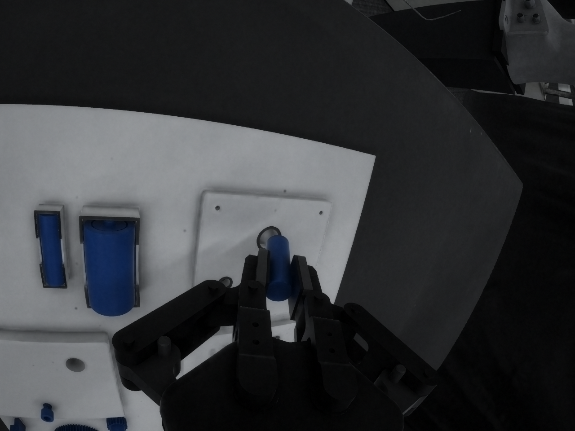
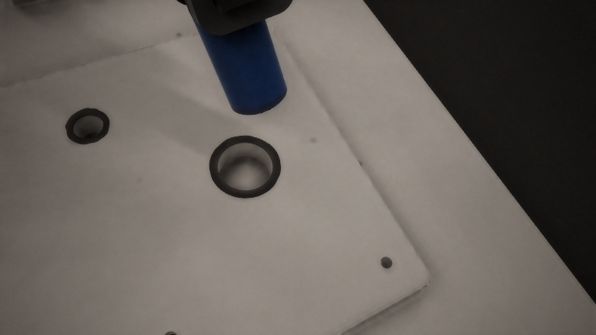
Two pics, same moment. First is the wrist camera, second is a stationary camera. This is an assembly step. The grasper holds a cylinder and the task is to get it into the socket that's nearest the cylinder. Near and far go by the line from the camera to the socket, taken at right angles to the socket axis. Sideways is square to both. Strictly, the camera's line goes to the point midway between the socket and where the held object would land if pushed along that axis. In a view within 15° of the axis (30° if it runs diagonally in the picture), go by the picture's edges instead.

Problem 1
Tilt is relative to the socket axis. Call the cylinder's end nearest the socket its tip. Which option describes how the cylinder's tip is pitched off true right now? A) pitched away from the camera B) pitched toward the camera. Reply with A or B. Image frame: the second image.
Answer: B
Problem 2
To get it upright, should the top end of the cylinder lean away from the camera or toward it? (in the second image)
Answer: toward
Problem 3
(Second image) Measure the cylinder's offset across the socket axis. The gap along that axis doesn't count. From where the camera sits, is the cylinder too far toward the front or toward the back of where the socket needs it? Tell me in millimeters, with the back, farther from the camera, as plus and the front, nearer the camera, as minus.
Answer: +8.6 mm
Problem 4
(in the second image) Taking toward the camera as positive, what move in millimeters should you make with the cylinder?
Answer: 8.6 mm
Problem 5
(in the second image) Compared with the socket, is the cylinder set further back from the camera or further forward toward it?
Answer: Further back
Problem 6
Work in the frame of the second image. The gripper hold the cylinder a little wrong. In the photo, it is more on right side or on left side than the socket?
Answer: Right side
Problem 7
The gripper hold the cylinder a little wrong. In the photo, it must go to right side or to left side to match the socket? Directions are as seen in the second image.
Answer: Left side
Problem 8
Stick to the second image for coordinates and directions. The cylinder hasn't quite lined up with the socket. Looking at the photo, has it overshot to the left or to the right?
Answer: It has overshot to the right.
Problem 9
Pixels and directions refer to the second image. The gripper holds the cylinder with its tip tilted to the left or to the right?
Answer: The tip is tilted to the right.
